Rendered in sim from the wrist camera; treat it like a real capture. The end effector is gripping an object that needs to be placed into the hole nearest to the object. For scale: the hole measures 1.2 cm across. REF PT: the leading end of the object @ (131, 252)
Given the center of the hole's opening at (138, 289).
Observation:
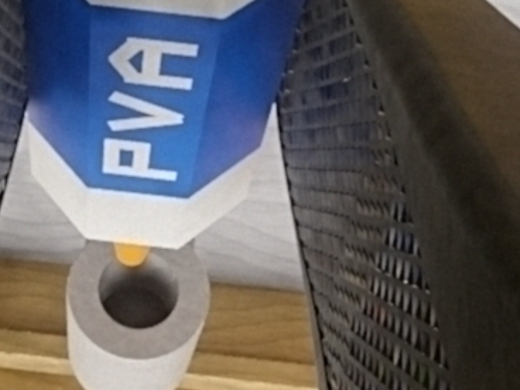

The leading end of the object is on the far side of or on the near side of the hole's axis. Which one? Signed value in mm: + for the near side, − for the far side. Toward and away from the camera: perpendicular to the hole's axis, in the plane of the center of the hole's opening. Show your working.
Leading end at (131, 252), hole at (138, 289)
Gap along the axis ≈ 11.7 mm
Pushed straight in, it lands at (127, 281)
Its miss has a component of 6.7 px to the far side
Scale that way ≈ 6.52 px/mm
Offset = 6.7 / 6.52 = 1.0 mm
=> -1.0
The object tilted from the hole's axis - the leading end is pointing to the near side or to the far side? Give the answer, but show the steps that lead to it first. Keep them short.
If it were straight, the object would be seen about 21° from end-on
It's seen about 26° from end-on
Its back end leans 26 - 21 = 5° to the far side, so its leading end points to the near side
=> Near side
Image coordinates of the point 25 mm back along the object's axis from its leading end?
(141, 158)
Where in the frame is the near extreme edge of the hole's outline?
(133, 329)
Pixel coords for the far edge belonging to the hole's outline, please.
(143, 251)
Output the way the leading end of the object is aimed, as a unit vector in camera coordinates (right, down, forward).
[-0.05, 0.58, 0.81]
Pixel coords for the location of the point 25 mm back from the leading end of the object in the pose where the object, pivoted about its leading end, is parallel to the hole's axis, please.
(141, 173)
